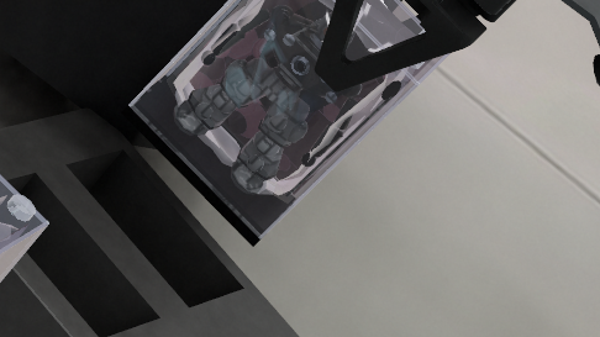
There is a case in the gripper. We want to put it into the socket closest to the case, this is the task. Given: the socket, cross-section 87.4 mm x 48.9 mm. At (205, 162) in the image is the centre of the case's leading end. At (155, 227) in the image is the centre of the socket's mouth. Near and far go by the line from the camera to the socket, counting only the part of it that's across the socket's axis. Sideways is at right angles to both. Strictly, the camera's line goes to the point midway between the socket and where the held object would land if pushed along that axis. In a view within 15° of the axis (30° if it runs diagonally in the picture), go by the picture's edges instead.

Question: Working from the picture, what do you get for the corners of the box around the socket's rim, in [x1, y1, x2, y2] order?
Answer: [65, 149, 244, 307]

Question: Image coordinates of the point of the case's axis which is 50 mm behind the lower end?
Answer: (274, 93)

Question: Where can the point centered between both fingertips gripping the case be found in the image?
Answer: (344, 64)

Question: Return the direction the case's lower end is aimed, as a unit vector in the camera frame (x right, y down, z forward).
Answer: [-0.61, 0.60, 0.51]

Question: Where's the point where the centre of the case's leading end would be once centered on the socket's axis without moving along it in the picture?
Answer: (194, 182)

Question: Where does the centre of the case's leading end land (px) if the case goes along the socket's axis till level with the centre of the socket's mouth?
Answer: (167, 207)

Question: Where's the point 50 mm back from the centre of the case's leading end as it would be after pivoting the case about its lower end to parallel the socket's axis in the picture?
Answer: (270, 87)

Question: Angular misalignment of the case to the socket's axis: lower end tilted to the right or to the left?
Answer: Left

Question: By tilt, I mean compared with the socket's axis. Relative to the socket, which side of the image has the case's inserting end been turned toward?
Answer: Left

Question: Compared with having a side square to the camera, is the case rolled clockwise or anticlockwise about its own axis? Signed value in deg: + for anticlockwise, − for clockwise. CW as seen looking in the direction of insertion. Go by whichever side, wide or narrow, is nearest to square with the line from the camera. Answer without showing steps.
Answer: -2

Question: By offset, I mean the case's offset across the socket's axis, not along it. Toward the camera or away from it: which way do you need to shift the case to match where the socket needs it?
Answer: Toward

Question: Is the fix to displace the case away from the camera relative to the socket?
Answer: No

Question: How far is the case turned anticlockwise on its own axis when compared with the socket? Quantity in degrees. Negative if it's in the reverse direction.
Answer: 13

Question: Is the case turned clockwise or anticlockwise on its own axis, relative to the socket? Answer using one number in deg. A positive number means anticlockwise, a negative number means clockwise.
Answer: 13

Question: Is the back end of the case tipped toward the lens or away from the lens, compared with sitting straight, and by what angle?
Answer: Toward the lens, 2°

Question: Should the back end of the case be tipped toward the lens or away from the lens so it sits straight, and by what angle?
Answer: Away from the lens, 2°
